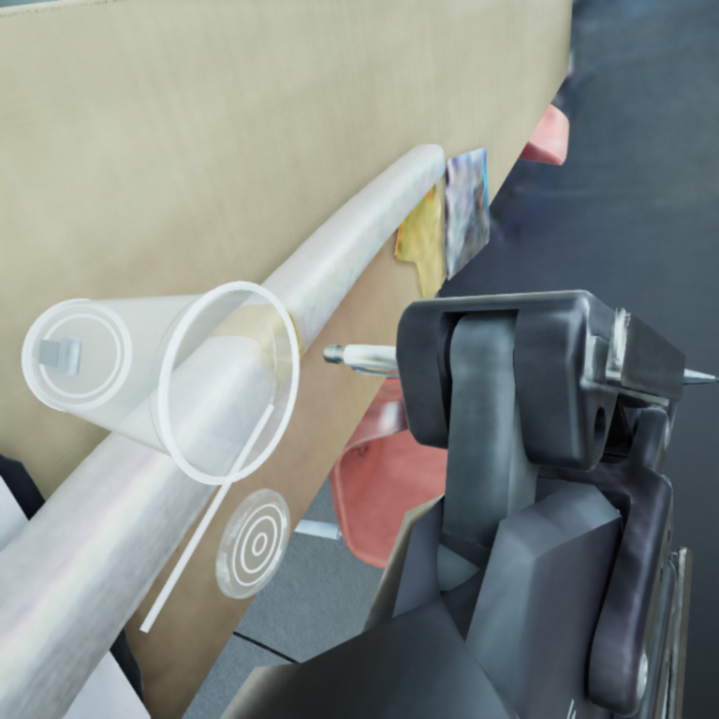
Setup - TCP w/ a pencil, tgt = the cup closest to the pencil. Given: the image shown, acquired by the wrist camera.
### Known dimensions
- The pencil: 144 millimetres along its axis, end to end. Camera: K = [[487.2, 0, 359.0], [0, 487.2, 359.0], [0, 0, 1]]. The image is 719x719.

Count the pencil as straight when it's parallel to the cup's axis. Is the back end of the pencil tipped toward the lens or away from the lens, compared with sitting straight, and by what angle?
Toward the lens, 9°
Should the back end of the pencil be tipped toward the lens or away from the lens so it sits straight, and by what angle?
Away from the lens, 9°
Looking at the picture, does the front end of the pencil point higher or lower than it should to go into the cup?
lower
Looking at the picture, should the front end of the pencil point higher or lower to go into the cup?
higher
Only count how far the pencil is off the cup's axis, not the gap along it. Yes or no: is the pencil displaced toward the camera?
No
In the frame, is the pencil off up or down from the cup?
up
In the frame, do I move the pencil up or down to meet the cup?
down
